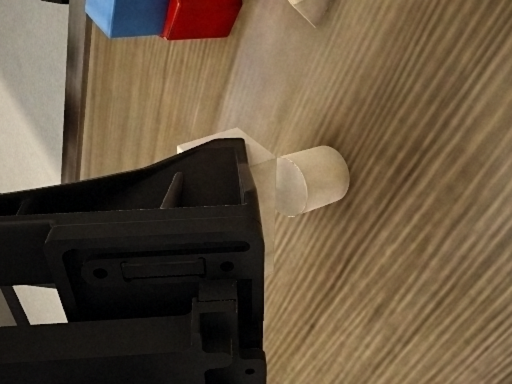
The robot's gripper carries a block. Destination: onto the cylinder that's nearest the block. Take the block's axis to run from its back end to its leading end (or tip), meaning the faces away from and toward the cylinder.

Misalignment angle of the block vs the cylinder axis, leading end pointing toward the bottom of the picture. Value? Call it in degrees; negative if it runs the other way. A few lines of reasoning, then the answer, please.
Leading end at (256, 202)
10 mm back along its center line: (236, 210)
If it were straight, that would be at (238, 208)
The difference has a component of 1.1 px toward the bottom of the picture
At about 2.35 px/mm, that's 1.1 / 2.35 = 0.5 mm
Its back end leans asin(0.5 / 10) = 3° that way, so its leading end points toward the top of the picture
=> -3
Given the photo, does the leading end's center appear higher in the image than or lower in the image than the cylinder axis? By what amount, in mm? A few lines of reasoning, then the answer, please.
Leading end at (256, 202), cylinder at (284, 187)
Gap along the axis ≈ 20.1 mm
Pushed straight on, it lands at (289, 191)
Its miss has a component of 5.5 px toward the bottom of the picture
Scale that way ≈ 2.16 px/mm
Offset = 5.5 / 2.16 = 2.5 mm
=> Lower, 2.5 mm
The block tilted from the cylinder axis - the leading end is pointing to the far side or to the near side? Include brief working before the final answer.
If it were straight, the block would be seen about 52° from end-on
It's seen about 64° from end-on
Its back end leans 64 - 52 = 12° to the far side, so its leading end points to the near side
=> Near side
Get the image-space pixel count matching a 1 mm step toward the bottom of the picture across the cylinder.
2.1
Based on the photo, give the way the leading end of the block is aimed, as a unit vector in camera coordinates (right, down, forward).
[0.84, -0.32, 0.44]
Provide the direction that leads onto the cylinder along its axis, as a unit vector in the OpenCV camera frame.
[0.75, -0.24, 0.61]
